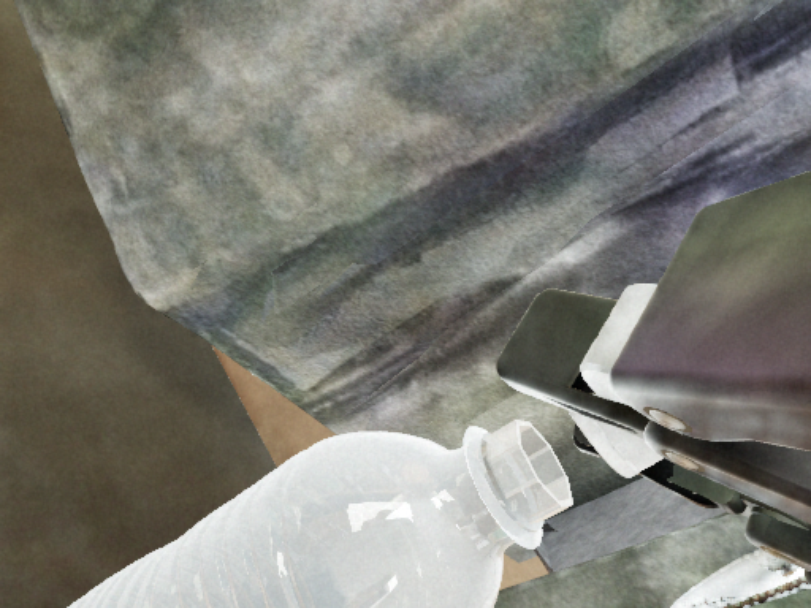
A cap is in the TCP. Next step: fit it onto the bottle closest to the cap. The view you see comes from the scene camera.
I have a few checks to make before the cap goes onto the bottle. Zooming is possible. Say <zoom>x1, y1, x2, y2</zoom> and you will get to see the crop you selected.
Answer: <zoom>400, 310, 680, 590</zoom>
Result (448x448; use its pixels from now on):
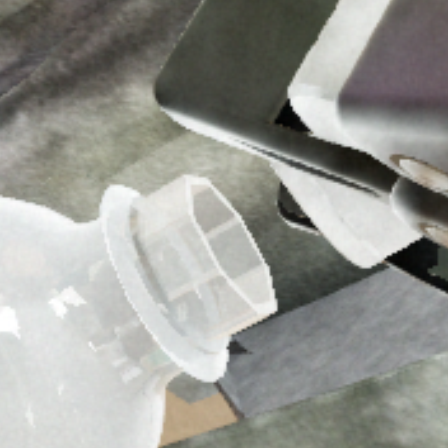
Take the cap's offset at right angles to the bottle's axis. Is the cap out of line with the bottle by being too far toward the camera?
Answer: Yes
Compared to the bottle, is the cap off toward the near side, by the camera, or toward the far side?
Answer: Toward the near side, 13.9 mm.
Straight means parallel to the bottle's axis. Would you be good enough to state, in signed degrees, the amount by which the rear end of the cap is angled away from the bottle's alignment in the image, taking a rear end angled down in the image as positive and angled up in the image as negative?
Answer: -3°
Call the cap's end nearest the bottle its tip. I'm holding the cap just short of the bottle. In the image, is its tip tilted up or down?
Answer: Down
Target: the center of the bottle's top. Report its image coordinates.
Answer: [230, 241]
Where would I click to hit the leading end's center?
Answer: [299, 168]
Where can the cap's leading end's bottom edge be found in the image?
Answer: [368, 267]
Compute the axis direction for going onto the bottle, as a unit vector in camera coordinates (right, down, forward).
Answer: [-0.76, 0.55, 0.35]
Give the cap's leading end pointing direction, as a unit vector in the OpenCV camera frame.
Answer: [-0.75, 0.59, 0.30]
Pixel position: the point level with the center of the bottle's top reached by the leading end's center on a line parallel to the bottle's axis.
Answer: [188, 231]
